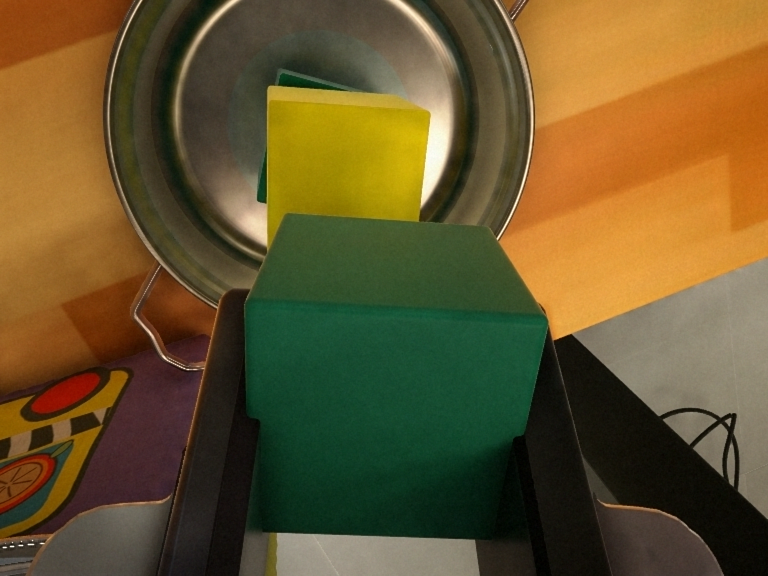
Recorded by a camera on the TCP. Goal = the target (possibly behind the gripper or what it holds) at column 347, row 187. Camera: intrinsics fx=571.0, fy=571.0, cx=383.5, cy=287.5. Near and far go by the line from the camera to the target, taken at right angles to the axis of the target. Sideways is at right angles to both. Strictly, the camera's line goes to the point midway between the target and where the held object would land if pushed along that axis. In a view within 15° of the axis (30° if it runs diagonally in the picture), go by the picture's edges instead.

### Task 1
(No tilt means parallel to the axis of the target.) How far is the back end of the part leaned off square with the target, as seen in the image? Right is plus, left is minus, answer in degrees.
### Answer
-8°
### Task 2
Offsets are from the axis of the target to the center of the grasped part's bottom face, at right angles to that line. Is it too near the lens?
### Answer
No
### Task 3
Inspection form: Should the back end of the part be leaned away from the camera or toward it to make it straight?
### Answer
The back end should be leaned 4° away from the camera.
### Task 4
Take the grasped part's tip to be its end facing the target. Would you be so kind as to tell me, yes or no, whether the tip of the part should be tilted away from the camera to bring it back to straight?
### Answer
No
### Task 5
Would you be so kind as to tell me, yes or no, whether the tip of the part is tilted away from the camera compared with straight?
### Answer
Yes
